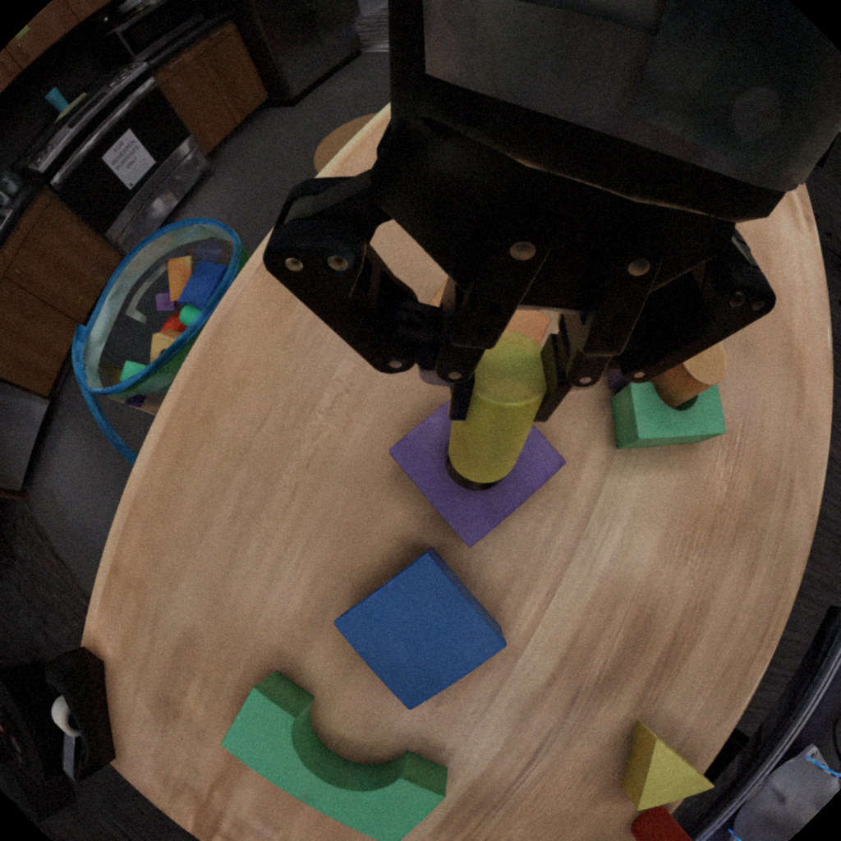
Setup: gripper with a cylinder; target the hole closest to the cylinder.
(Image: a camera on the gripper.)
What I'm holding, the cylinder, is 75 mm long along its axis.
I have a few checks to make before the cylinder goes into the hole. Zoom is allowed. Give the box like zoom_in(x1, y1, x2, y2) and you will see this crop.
zoom_in(400, 350, 600, 550)
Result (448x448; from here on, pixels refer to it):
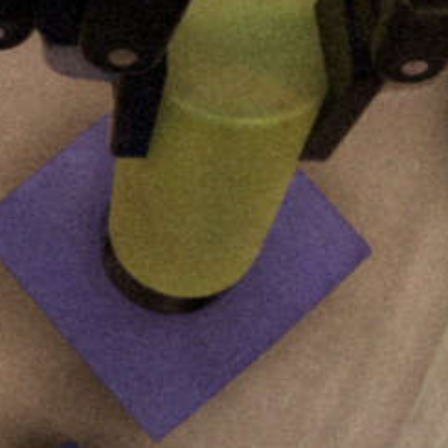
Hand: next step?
Tilt the cylinder's top 5° left and 18° toward the bottom of the picture, pivoting on its leading end. Shift the cylinder 2 mm left and 1 mm toward the bottom of the picture. Then guide it straight in.
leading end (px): (185, 227)
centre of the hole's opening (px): (173, 239)
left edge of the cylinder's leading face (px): (108, 226)
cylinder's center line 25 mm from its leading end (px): (199, 176)
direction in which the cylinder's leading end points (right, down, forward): [0.01, 0.52, 0.85]
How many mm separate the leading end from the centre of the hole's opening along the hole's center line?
Unclear from nearly end-on: roughly 0 to 13 mm. A side view would help.
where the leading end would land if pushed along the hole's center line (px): (183, 233)
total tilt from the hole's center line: 19°
